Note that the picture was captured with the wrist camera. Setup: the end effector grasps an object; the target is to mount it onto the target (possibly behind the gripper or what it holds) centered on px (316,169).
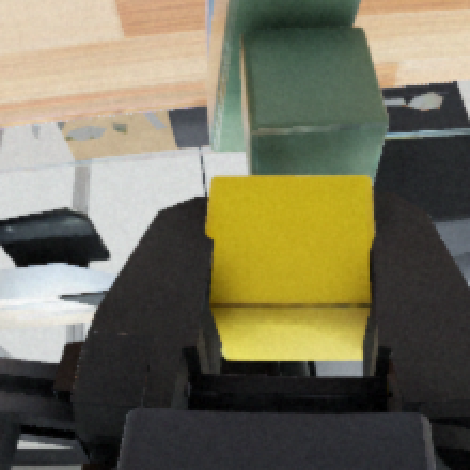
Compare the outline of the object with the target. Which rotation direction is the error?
Counterclockwise
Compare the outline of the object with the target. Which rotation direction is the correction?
Clockwise
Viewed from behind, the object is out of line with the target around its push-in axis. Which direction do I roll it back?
Clockwise
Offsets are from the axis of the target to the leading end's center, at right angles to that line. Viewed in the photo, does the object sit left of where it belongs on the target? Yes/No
Yes
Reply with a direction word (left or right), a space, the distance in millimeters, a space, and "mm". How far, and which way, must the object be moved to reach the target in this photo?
right 6.0 mm
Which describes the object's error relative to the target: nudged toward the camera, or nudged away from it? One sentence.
It's nudged toward the camera.
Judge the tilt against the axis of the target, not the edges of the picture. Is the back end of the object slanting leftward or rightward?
It slants leftward.
